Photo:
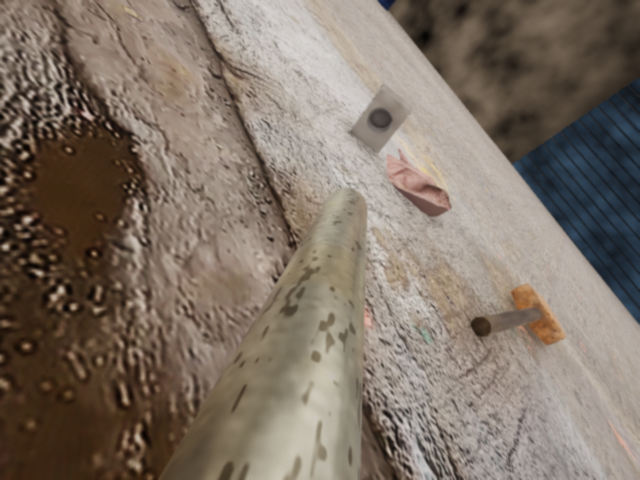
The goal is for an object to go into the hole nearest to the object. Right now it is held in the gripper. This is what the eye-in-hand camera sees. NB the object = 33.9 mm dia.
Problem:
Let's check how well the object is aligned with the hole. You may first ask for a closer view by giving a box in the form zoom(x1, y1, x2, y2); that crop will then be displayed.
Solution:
zoom(220, 80, 480, 340)
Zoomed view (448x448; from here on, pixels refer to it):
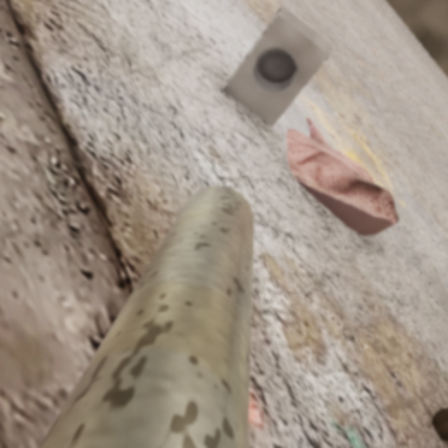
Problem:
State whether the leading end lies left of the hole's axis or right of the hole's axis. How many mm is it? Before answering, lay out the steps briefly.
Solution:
Leading end at [217, 222], hole at [274, 71]
Gap along the axis ≈ 268.2 mm
Pushed straight in, it lands at [268, 76]
Its miss has a component of 5.7 px left
Scale that way ≈ 1.21 px/mm
Offset = 5.7 / 1.21 = 4.7 mm
Answer: Left, 4.7 mm
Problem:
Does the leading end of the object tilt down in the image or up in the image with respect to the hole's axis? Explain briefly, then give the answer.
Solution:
Leading end at [217, 222]
50 mm back along its center line: [208, 251]
If it were straight, that would be at [196, 280]
The difference has a component of 27.6 px up in the image
At about 2.19 px/mm, that's 27.6 / 2.19 = 12.6 mm
Its tail end leans asin(12.6 / 50) = 15° that way, so its leading end points down in the image
Answer: Down
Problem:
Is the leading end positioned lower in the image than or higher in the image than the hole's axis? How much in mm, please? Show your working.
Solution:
Leading end at [217, 222], hole at [274, 71]
Gap along the axis ≈ 268.2 mm
Pushed straight in, it lands at [268, 76]
Its miss has a component of 5.5 px down in the image
Scale that way ≈ 1.24 px/mm
Offset = 5.5 / 1.24 = 4.4 mm
Answer: Lower, 4.4 mm
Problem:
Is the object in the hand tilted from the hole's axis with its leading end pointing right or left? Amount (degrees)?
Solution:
Left, 5°
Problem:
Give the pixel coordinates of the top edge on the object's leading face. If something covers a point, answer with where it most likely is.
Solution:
[219, 185]
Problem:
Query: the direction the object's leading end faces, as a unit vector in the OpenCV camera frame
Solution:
[0.14, -0.31, 0.94]
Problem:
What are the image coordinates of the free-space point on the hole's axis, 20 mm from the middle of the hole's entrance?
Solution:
[272, 77]
